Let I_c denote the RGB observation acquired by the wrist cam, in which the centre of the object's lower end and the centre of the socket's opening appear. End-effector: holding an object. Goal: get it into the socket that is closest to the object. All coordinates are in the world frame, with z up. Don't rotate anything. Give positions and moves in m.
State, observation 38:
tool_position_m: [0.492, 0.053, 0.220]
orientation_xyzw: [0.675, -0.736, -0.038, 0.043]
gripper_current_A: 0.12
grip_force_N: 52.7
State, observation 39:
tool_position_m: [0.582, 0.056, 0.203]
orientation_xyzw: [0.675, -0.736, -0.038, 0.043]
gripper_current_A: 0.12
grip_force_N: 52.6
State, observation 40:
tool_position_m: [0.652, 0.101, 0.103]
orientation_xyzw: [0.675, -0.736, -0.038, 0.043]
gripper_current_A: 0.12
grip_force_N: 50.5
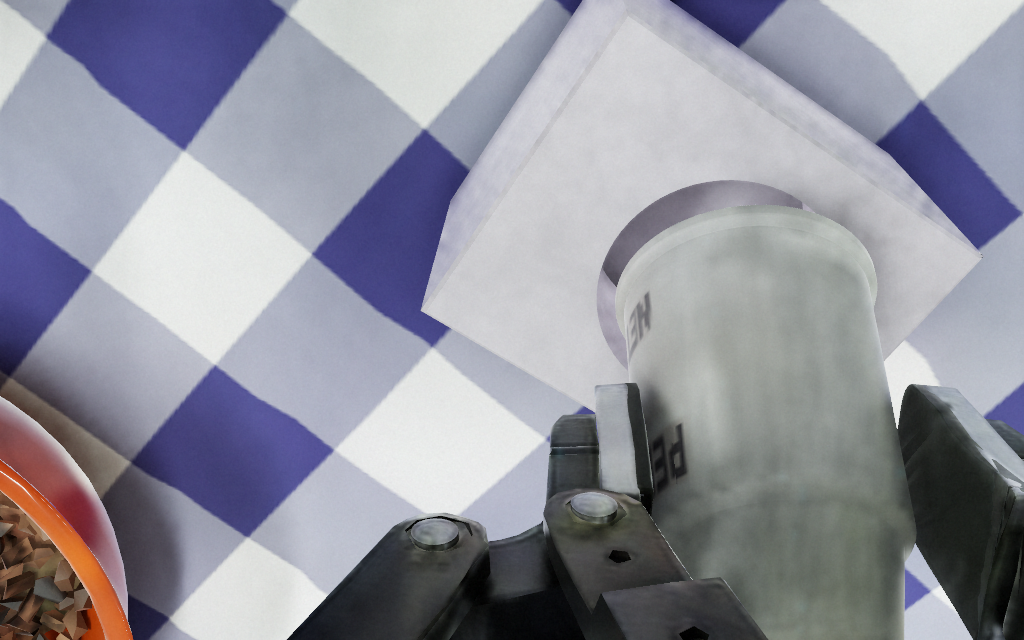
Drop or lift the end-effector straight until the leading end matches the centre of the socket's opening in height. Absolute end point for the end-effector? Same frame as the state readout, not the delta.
[0.652, 0.101, 0.090]
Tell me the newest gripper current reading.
0.12 A
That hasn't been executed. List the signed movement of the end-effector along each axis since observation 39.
[0.070, 0.045, -0.100]
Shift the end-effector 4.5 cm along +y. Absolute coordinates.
[0.652, 0.146, 0.103]
